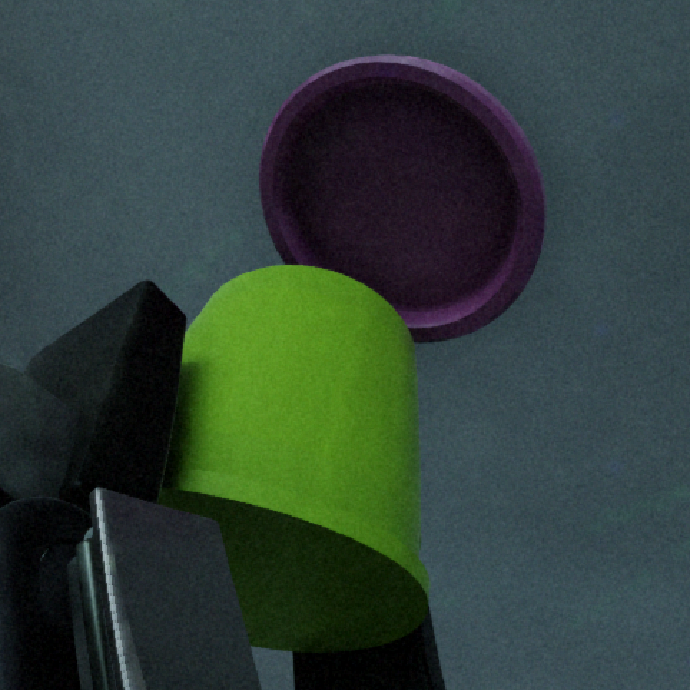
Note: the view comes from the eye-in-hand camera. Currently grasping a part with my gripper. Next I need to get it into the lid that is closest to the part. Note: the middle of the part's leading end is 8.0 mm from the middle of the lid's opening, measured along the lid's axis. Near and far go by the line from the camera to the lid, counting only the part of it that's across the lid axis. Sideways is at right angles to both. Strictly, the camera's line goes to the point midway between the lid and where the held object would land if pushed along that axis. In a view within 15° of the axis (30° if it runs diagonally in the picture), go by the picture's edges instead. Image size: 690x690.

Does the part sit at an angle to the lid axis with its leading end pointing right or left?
Left
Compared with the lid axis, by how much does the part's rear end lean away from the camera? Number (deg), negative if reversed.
0
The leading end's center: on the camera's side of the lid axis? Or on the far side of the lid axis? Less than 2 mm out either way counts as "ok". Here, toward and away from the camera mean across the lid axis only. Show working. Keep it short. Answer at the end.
Leading end at (308, 346), lid at (390, 208)
Gap along the axis ≈ 8.0 mm
Pushed straight in, it lands at (326, 326)
Its miss has a component of 129.6 px away from the camera
Scale that way ≈ 5.03 px/mm
Offset = 129.6 / 5.03 = 25.8 mm
Answer: Far side
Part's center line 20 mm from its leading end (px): (287, 436)
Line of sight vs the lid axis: 24 deg
